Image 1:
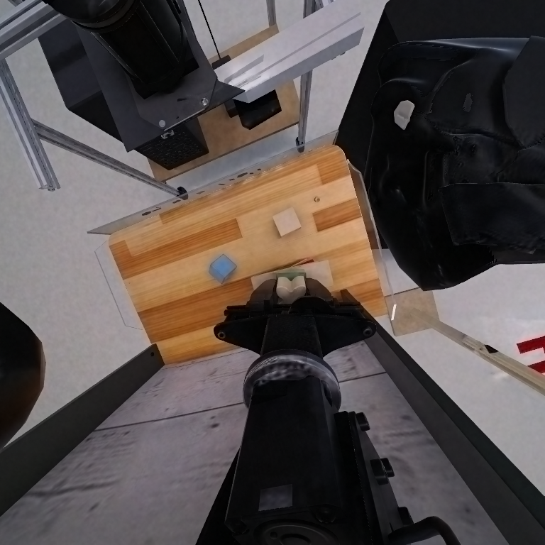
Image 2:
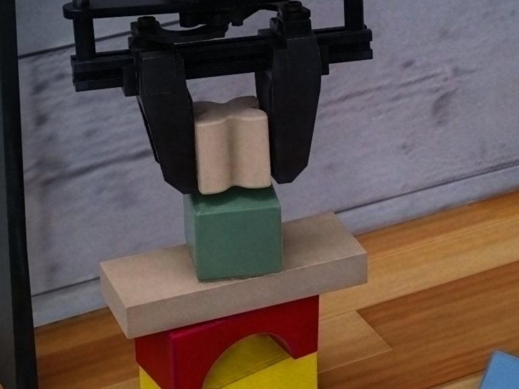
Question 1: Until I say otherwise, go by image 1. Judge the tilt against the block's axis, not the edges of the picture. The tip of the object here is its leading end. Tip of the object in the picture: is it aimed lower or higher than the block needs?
higher
